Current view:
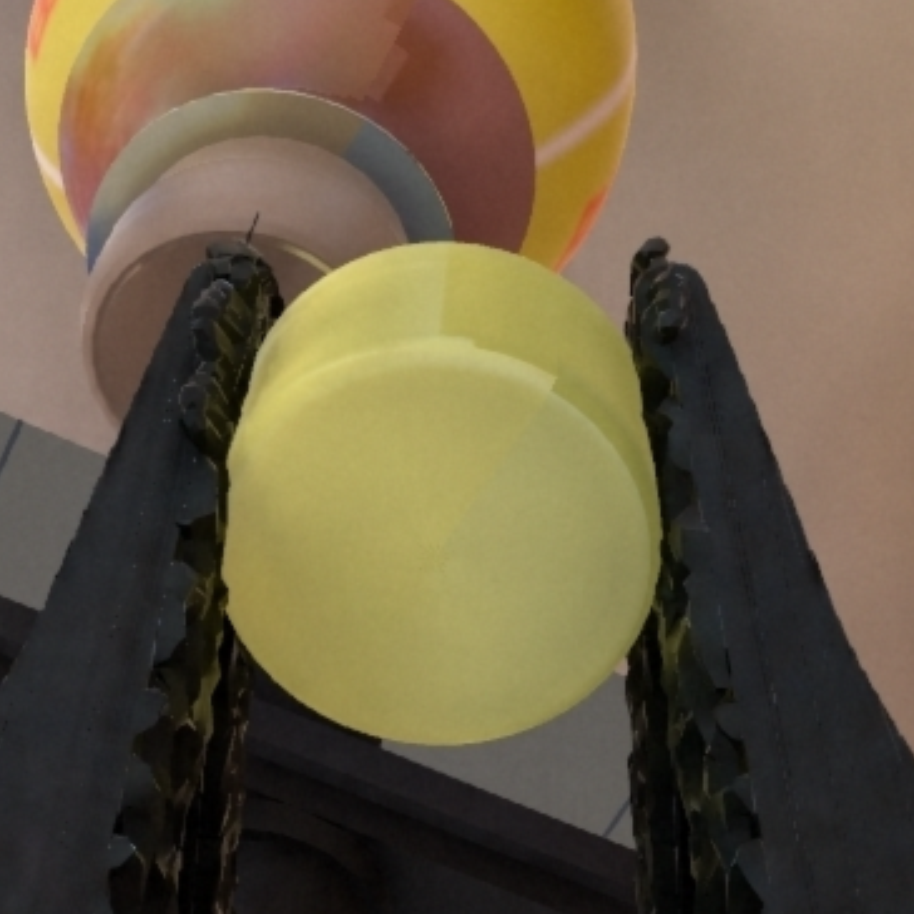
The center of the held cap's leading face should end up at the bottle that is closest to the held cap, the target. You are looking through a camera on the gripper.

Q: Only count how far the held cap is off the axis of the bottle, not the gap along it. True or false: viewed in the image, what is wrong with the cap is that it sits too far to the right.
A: True
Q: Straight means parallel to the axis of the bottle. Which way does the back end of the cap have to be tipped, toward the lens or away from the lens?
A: Away from the lens
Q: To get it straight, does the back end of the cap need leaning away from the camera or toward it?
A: Away from the camera
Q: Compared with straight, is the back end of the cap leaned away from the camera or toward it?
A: Toward the camera
